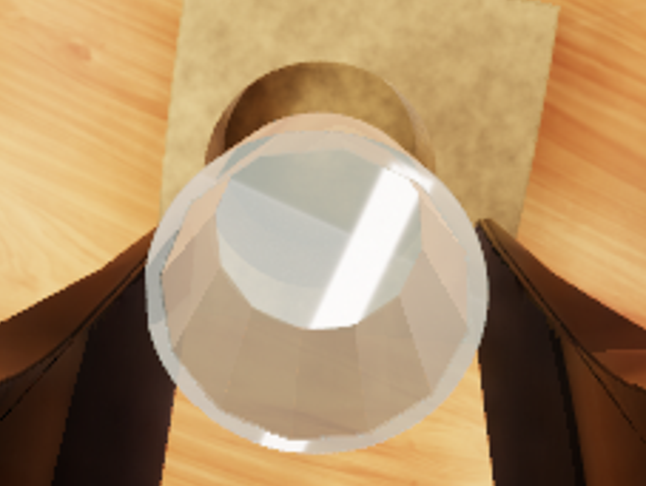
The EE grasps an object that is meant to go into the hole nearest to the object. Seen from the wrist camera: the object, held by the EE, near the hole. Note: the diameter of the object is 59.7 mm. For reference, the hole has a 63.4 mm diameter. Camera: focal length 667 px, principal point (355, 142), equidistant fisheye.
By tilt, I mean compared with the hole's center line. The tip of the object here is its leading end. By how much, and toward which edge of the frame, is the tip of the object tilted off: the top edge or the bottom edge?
4° toward the bottom edge
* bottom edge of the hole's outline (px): (321, 288)
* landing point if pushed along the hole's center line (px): (319, 219)
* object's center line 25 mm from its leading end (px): (318, 247)
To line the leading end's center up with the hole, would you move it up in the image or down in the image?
up
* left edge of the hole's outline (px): (203, 179)
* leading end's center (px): (319, 224)
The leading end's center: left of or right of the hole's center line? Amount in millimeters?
0.4 mm left
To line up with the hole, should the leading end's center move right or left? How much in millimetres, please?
0.4 mm right
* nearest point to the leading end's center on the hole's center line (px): (320, 183)
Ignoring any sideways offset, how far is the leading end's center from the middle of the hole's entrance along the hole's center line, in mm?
Can't tell exactly when looking along the axis: about 1 to 20 mm. A look from the side would settle it.
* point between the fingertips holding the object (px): (318, 210)
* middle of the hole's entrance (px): (320, 178)
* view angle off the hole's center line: 13°
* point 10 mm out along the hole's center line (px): (320, 187)
